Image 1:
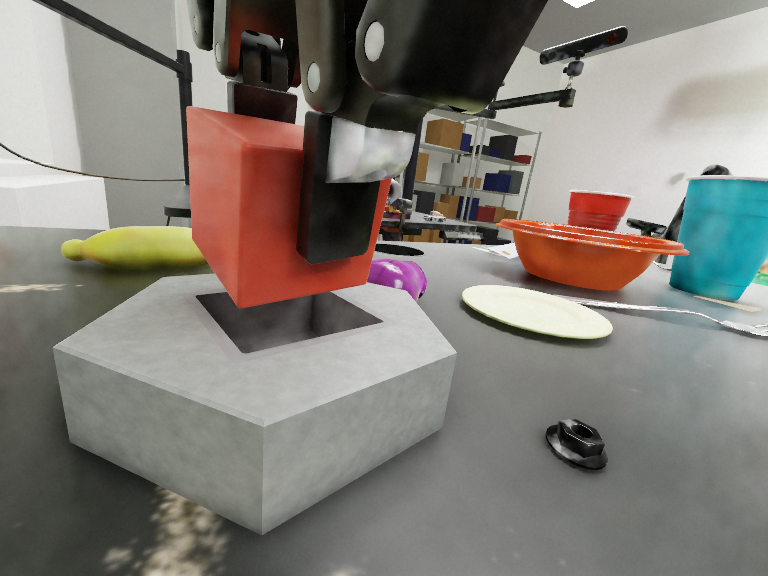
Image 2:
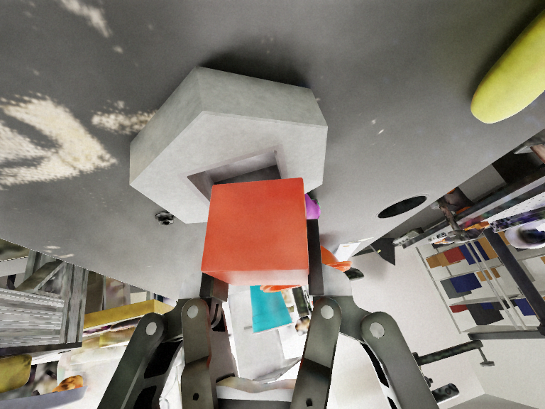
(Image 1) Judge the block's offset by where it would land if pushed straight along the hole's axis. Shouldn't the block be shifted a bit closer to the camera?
Yes

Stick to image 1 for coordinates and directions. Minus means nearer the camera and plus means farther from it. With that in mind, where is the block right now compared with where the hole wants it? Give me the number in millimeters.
+10.0 mm

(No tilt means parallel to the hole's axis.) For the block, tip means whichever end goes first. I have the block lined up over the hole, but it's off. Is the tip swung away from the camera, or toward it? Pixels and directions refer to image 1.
Away from the camera.

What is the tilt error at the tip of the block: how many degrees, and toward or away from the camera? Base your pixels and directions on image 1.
14° away from the camera

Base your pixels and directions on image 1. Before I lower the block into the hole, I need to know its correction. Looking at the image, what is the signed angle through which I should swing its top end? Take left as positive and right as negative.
3°

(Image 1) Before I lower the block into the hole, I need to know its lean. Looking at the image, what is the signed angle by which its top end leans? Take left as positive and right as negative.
-3°

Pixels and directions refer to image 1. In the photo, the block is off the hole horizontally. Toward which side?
The left side

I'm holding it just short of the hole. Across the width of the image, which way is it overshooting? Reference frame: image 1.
To the left.

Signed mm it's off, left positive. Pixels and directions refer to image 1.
3.5 mm
